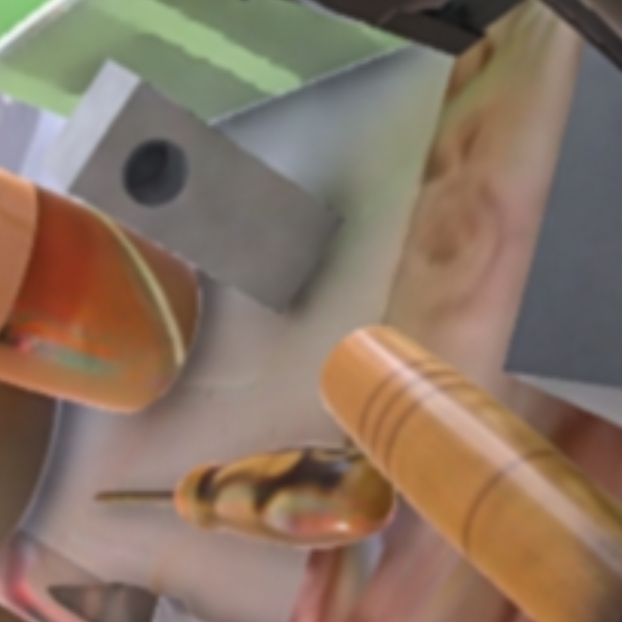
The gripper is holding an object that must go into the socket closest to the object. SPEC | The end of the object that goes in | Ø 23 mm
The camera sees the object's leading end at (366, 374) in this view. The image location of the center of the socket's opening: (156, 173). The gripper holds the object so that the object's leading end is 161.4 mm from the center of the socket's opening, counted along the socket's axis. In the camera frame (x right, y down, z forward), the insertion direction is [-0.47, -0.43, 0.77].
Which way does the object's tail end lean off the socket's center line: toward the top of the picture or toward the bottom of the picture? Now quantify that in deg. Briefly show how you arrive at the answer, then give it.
Leading end at (366, 374)
50 mm back along its center line: (516, 507)
If it were straight, that would be at (521, 510)
The difference has a component of 4.7 px toward the top of the picture
At about 4.91 px/mm, that's 4.7 / 4.91 = 1.0 mm
Its tail end leans asin(1.0 / 50) = 1° that way, so its leading end points toward the bottom of the picture
Answer: 1° up
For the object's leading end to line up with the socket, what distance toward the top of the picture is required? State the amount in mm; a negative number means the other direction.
-7.3
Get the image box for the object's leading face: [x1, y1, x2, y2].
[319, 325, 411, 421]
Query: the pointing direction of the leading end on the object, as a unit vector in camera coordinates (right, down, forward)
[-0.45, -0.42, 0.79]
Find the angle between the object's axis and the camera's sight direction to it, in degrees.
41
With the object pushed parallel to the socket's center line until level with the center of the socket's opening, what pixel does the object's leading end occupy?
(120, 158)
